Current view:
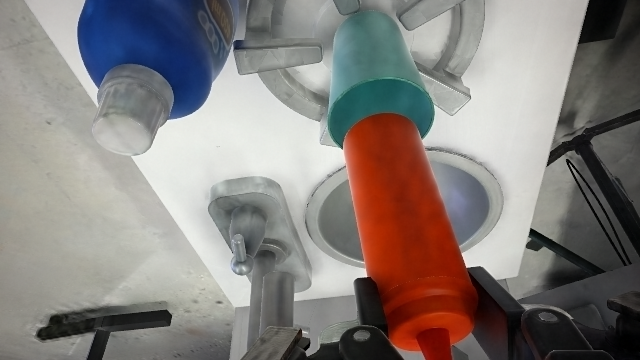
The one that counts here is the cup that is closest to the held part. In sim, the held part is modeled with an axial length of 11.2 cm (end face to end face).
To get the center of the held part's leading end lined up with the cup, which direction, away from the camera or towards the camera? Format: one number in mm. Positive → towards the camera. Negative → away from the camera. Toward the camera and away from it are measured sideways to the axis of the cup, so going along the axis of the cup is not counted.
6.3
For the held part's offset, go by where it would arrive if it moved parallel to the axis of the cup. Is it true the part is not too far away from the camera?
No
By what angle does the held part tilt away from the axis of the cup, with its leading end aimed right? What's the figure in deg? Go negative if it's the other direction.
-4
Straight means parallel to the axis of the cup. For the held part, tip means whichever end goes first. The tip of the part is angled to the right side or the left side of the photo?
It is angled to the left side.
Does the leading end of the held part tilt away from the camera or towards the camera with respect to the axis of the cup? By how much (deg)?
Away, 1 degree
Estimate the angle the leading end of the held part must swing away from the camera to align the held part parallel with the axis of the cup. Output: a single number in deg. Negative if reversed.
-1
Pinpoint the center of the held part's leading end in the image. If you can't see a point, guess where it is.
(380, 142)
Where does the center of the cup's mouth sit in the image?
(380, 121)
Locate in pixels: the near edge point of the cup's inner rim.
(374, 80)
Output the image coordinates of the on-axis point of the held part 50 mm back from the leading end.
(403, 228)
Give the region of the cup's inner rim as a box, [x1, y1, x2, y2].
[330, 79, 432, 156]
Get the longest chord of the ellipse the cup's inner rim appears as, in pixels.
103 px
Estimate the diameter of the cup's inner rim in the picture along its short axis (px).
76 px
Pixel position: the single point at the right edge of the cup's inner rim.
(432, 112)
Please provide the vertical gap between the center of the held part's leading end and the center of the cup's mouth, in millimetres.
6.8 mm
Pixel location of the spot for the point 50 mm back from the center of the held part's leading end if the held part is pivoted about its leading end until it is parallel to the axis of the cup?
(394, 231)
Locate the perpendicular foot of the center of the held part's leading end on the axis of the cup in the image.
(382, 131)
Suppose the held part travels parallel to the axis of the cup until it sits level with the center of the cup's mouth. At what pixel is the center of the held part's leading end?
(379, 131)
